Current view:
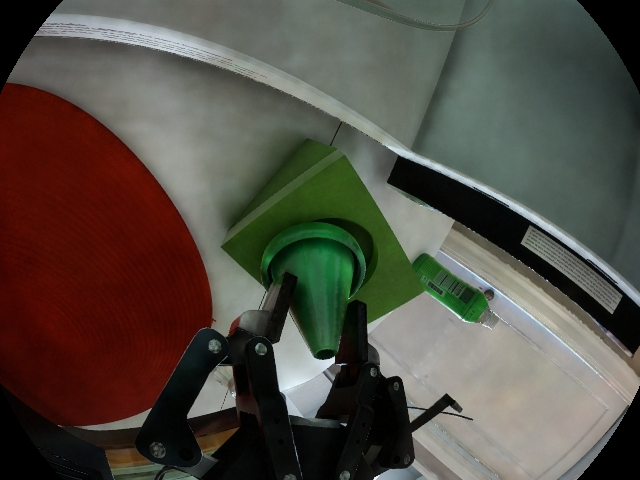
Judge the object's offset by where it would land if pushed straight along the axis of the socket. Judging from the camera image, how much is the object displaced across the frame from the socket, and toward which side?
11 mm toward the left
